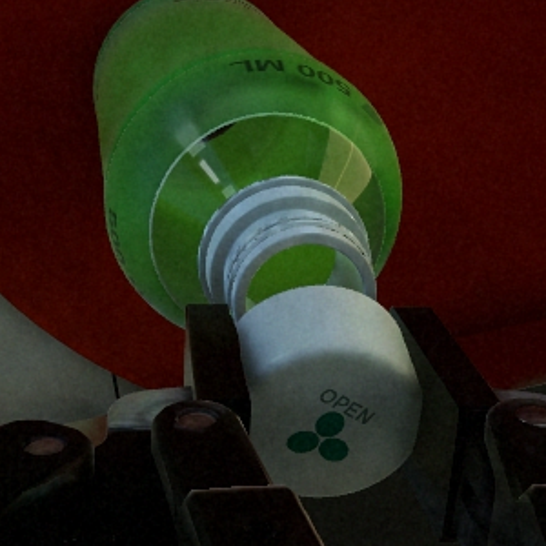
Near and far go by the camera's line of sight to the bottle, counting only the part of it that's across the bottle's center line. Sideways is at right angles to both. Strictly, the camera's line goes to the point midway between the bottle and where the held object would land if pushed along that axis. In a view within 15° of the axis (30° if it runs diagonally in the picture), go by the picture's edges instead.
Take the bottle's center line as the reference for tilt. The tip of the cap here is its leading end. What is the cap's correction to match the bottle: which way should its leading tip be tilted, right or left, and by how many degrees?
Left, 8 degrees
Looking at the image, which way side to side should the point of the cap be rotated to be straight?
Left
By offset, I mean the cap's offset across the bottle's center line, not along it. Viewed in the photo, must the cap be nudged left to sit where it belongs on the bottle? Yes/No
No
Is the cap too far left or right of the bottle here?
left
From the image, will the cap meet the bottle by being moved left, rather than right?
No
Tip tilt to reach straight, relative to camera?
8° away from the camera.
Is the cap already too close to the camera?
No
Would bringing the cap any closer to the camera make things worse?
No
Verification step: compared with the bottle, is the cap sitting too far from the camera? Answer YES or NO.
YES
